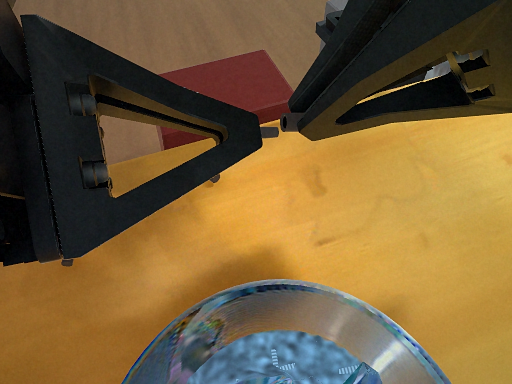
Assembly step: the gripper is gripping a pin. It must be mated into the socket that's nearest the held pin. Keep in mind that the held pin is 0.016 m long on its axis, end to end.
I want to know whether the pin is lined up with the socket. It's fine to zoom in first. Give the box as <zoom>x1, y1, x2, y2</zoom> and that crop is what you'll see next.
<zoom>230, 80, 330, 180</zoom>
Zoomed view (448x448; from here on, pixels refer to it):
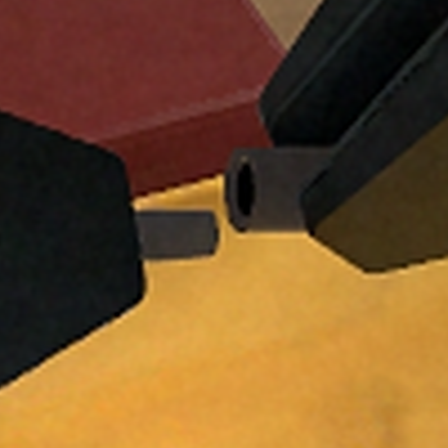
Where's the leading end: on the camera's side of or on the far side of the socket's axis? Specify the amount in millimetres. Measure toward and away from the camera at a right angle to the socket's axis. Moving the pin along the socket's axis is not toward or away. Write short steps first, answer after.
Leading end at [210, 233], socket at [240, 190]
Gap along the axis ≈ 3.8 mm
Pushed straight in, it lands at [246, 232]
Its miss has a component of 5.7 px towards the camera
Scale that way ≈ 4.13 px/mm
Offset = 5.7 / 4.13 = 1.4 mm
=> 1.4 mm to the camera's side
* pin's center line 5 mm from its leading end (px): [162, 235]
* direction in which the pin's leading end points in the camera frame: [0.95, -0.09, 0.31]
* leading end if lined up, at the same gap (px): [204, 190]
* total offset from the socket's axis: 4.4 mm
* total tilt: 1 degree
